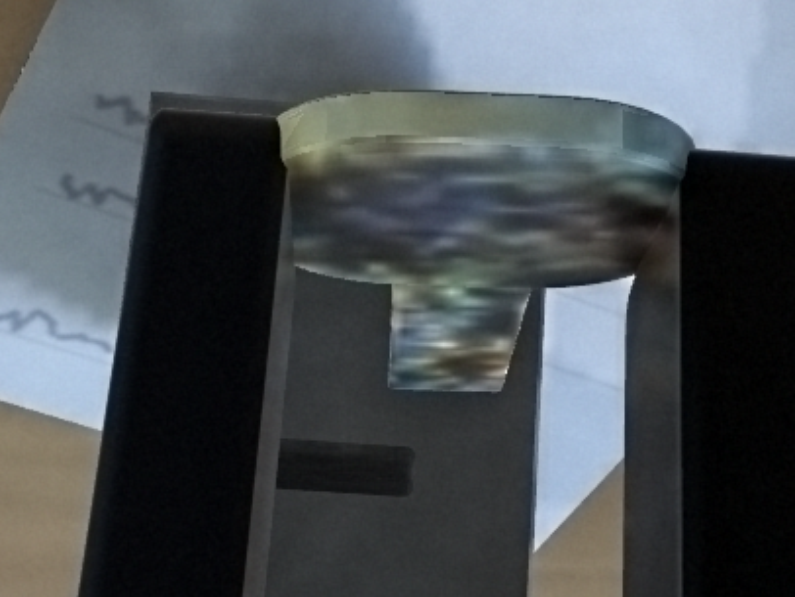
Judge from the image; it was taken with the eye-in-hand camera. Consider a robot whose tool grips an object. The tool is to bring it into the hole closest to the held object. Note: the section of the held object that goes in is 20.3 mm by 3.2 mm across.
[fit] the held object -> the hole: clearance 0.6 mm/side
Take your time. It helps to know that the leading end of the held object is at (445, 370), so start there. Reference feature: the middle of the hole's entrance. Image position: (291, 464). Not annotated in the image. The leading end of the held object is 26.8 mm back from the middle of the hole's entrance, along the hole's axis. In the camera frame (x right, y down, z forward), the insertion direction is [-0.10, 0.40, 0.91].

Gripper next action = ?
Twist the object 2 deg clockwise, as seen from its rear end. Move the object 12.0 mm left and 2.4 mm down in the image. Then guide it straight in.
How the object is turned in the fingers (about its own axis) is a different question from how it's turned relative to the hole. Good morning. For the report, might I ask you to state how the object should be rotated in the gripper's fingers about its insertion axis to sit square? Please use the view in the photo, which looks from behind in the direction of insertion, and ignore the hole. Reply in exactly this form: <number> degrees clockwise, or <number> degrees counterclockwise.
2 degrees clockwise
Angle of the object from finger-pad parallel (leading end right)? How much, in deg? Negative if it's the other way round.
0
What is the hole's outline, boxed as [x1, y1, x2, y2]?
[163, 430, 416, 497]
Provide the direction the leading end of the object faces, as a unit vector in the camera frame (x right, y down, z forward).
[-0.09, 0.40, 0.91]
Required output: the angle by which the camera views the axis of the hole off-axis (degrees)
10
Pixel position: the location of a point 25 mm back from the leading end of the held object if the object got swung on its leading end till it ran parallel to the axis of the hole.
(466, 279)
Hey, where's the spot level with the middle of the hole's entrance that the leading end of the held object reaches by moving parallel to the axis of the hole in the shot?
(429, 439)
